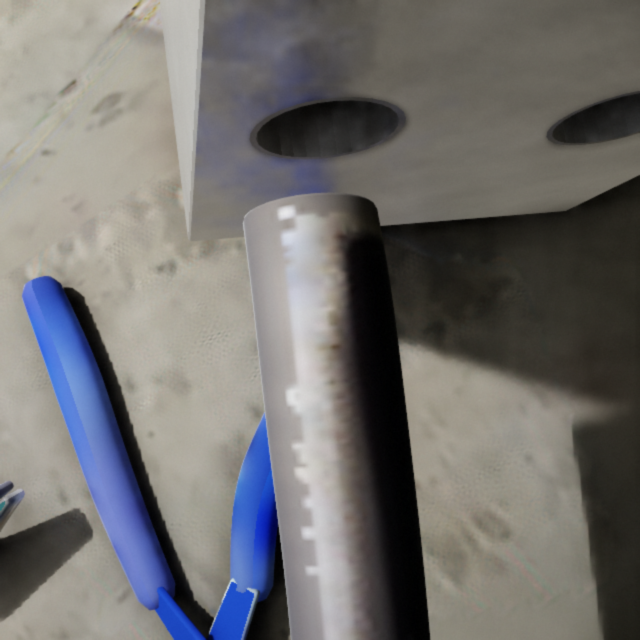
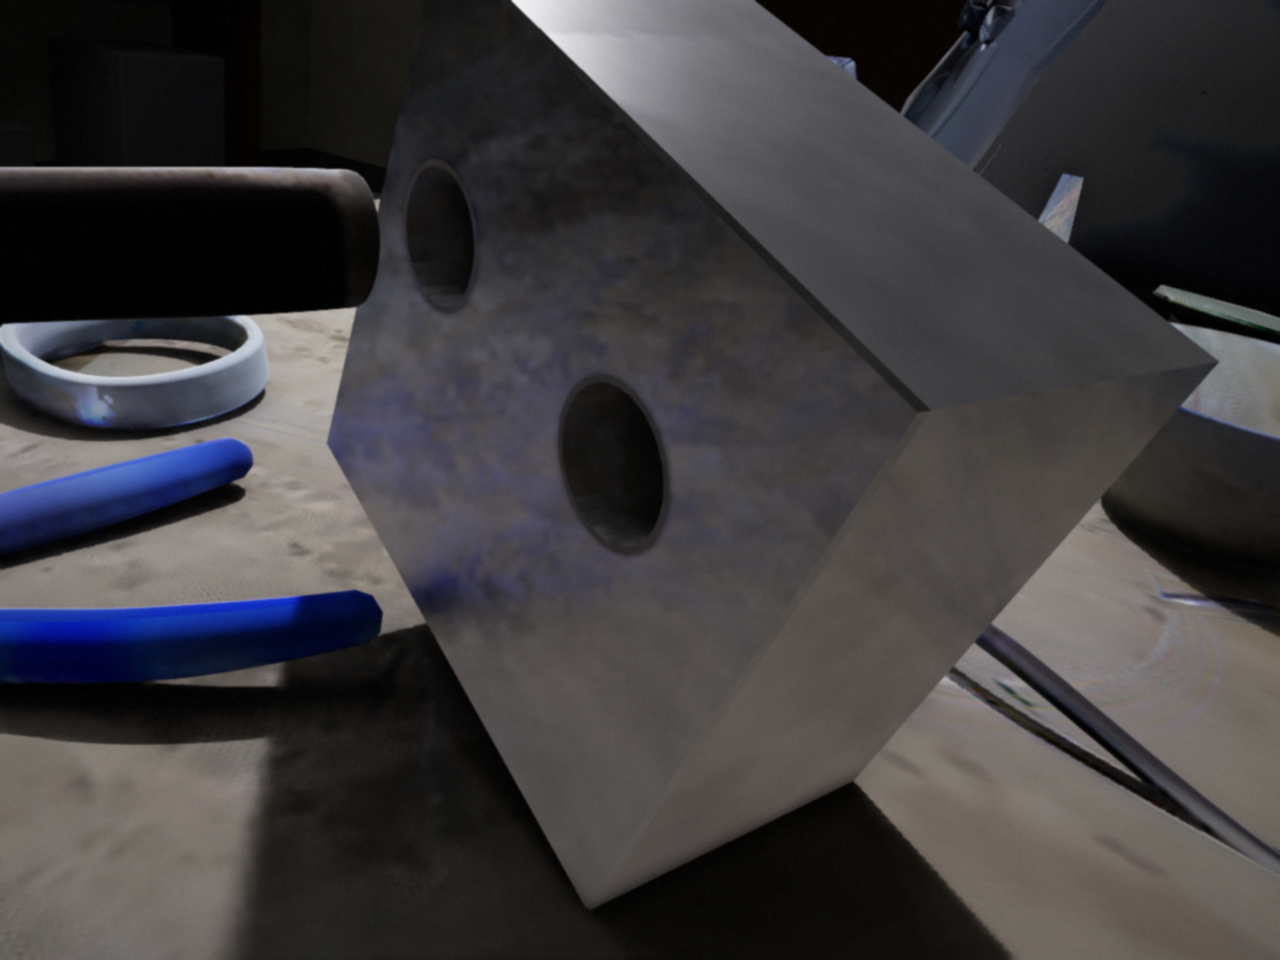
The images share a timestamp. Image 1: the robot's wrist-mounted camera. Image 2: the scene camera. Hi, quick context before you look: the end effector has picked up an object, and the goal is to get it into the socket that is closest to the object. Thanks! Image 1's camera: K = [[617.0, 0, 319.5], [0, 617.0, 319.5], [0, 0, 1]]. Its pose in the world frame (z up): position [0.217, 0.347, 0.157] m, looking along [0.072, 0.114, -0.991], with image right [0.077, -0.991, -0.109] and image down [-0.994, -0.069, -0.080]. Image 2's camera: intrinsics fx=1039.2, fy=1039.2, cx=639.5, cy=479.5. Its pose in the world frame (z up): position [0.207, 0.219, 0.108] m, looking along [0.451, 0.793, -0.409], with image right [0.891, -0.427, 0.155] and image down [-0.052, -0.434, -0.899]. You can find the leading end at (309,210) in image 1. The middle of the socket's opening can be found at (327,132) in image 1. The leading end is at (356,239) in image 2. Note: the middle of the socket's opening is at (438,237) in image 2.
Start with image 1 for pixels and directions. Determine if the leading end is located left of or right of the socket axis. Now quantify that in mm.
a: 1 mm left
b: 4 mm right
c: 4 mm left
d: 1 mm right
c

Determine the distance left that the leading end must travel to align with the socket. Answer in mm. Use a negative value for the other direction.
-4

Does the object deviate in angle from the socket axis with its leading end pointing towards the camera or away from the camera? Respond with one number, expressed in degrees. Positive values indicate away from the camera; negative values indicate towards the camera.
-1

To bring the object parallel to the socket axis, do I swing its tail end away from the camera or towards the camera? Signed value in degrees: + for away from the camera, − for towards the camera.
-1

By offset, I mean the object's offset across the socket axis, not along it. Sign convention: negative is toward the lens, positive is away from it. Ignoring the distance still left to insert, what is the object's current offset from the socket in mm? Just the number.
2

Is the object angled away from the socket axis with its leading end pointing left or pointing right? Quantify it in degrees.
right, 1°
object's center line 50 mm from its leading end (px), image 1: (357,585)
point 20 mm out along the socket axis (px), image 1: (348,276)
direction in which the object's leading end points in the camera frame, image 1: [-0.13, -0.99, 0.08]
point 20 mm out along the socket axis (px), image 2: (294,238)
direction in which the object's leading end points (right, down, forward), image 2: [0.79, -0.15, 0.60]
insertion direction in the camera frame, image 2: [0.78, -0.14, 0.61]
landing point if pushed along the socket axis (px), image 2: (423,239)
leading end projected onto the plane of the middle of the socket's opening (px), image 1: (299,140)

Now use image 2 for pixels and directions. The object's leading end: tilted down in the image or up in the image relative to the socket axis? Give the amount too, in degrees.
up, 1°
